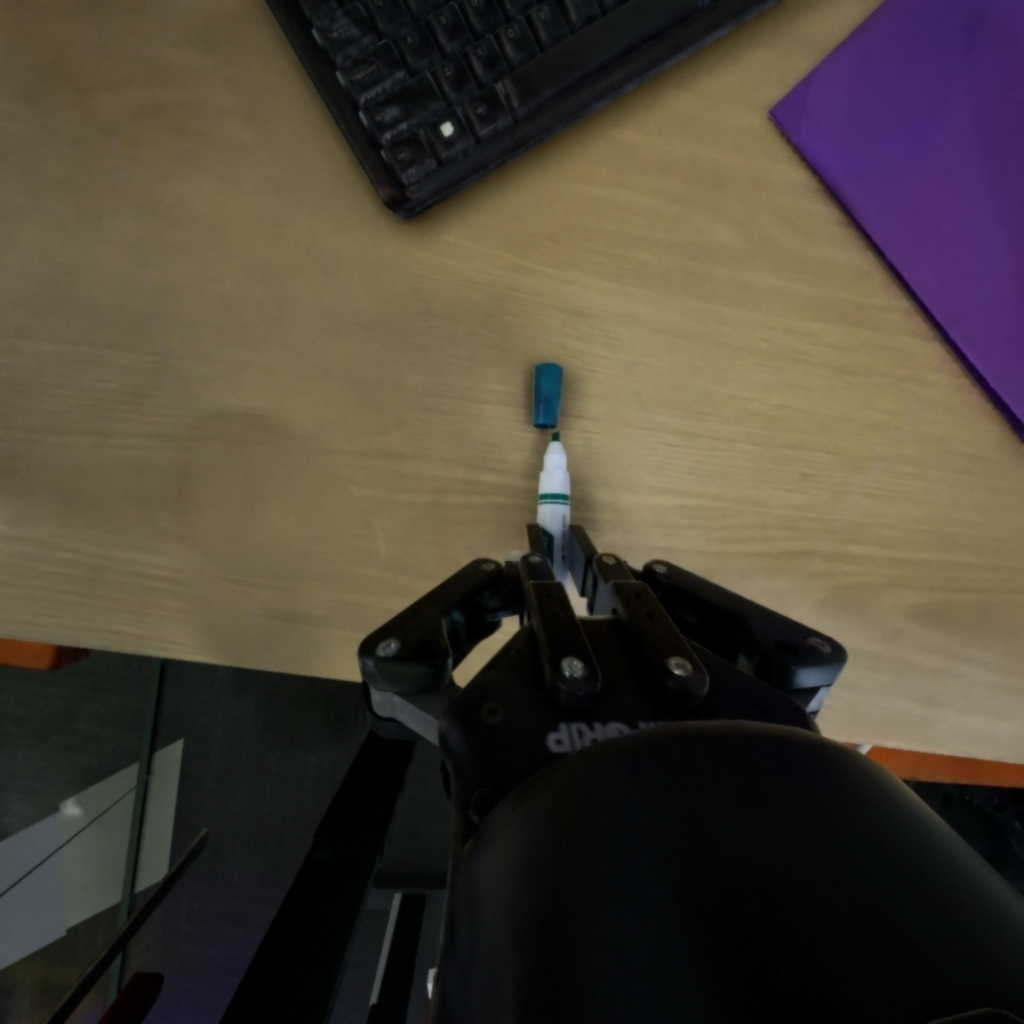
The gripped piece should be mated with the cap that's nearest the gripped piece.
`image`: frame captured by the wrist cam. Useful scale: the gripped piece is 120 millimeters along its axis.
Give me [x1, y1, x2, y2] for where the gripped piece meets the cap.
[510, 410, 610, 510]
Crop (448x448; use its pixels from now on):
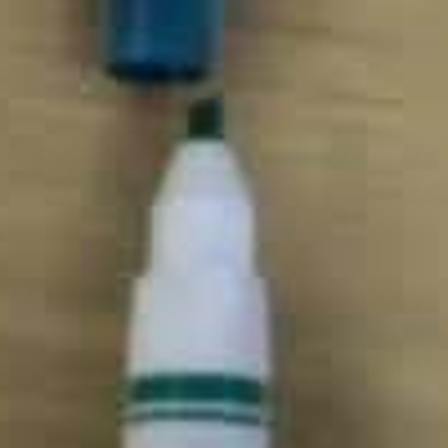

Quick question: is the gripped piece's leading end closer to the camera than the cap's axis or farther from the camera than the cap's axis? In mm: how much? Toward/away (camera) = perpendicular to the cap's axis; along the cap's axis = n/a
Hard to tell from this view: somewhere between 8.0 mm closer and 3.0 mm farther. A closer look or another angle would help.

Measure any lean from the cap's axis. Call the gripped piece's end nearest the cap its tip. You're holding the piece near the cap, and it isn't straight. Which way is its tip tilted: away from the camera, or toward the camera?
away

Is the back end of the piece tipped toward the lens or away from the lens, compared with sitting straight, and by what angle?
Toward the lens, 7°

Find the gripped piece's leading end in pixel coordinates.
(208, 92)

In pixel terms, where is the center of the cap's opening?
(156, 74)

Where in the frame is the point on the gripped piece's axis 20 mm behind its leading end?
(204, 249)

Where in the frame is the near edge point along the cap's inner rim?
(156, 61)

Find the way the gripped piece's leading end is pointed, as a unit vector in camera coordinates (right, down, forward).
[0.04, -0.99, 0.10]

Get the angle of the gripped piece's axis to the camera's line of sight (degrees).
70

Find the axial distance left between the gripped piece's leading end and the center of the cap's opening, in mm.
3.3

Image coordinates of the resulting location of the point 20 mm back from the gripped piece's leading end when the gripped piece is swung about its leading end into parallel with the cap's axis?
(198, 253)

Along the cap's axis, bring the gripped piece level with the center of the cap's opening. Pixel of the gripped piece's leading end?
(210, 66)
